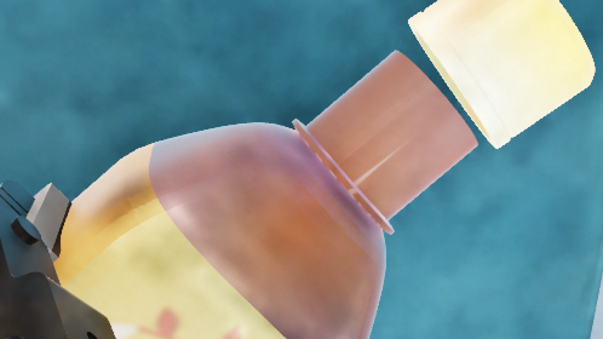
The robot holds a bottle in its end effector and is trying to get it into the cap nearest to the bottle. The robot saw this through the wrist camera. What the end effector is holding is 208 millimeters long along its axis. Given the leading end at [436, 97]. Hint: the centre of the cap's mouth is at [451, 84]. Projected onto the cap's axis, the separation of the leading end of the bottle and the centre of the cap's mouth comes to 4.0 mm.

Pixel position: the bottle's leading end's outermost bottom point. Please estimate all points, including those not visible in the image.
[478, 144]
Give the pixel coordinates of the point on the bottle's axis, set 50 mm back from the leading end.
[247, 261]
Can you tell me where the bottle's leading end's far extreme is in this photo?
[431, 101]
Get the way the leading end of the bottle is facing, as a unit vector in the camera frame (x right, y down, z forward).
[0.75, -0.66, -0.05]
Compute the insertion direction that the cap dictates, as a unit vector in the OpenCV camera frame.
[0.81, -0.56, -0.15]
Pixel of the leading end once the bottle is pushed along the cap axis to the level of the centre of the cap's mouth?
[453, 85]
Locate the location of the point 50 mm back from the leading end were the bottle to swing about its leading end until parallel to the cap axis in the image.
[234, 235]
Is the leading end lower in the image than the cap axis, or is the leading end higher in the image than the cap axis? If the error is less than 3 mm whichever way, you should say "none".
none
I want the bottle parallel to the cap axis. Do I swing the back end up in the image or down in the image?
Up
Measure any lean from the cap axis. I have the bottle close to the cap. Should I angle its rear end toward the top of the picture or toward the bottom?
Top
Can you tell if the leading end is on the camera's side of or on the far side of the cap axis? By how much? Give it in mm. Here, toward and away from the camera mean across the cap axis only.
Hard to tell from this view: somewhere between 14.0 mm to the camera's side and 7.0 mm to the far side. I'd look again from closer, or from another side.
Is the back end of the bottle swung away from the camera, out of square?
No
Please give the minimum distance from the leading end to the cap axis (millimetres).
1.8 mm
